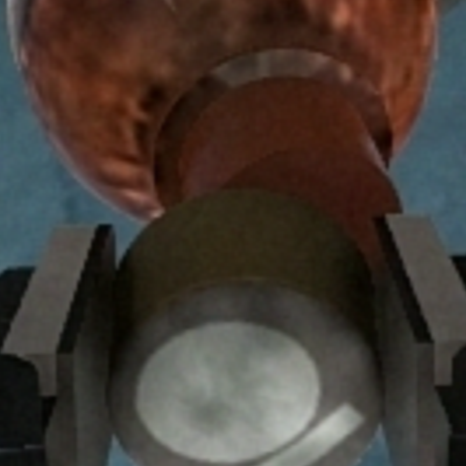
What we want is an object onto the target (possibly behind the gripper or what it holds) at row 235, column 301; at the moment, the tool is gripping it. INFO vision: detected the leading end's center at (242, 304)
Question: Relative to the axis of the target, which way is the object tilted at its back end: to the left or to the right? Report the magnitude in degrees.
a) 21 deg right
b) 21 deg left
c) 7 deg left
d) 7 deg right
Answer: c
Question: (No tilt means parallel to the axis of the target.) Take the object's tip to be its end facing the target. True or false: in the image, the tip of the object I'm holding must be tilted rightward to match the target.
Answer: False
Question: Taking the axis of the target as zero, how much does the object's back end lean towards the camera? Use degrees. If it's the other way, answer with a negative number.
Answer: 7
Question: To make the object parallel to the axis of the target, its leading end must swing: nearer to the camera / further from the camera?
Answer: Nearer
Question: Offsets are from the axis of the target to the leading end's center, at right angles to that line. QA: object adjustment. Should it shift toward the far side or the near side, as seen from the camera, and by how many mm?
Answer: Near side, 3 mm
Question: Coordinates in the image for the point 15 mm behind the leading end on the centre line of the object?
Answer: (246, 387)
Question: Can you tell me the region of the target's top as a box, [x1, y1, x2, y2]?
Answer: [197, 145, 403, 321]
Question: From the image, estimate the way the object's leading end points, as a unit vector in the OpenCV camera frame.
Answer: [-0.01, -0.31, 0.95]
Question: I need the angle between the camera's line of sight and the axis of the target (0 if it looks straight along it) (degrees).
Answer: 38 deg
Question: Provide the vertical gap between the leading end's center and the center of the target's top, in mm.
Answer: 4 mm
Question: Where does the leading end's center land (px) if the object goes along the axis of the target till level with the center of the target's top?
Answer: (236, 281)
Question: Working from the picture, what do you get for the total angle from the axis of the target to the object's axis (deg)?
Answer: 10 deg
